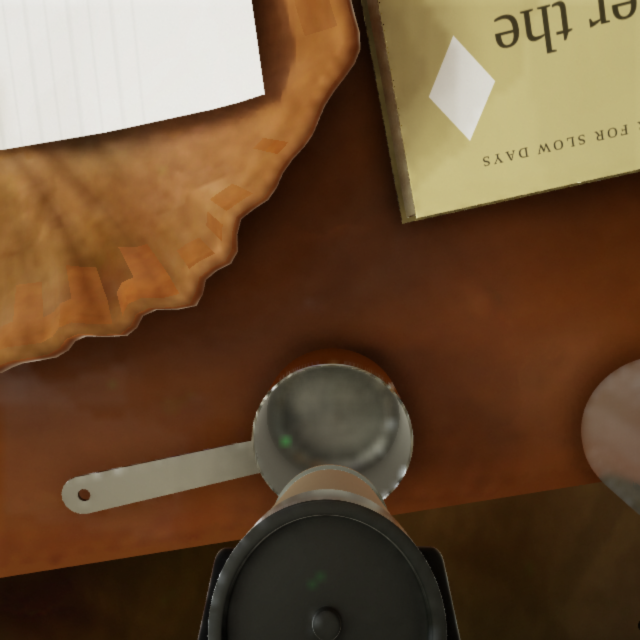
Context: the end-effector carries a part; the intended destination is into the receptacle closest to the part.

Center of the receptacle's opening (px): (331, 442)
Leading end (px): (330, 525)
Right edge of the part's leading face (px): (389, 528)
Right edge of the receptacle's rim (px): (410, 445)
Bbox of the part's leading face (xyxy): [272, 464, 389, 590]
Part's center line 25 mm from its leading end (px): (329, 546)
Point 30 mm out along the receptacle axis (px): (330, 489)
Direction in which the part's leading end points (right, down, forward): [0.03, 0.25, 0.97]
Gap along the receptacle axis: 26.9 mm
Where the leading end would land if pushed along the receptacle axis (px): (331, 477)
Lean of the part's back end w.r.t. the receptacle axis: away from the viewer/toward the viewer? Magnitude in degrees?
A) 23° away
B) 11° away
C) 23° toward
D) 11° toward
C
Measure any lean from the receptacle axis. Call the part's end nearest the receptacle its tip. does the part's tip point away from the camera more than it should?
yes
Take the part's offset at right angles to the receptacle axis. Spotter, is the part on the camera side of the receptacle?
No
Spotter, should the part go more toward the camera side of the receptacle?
Yes
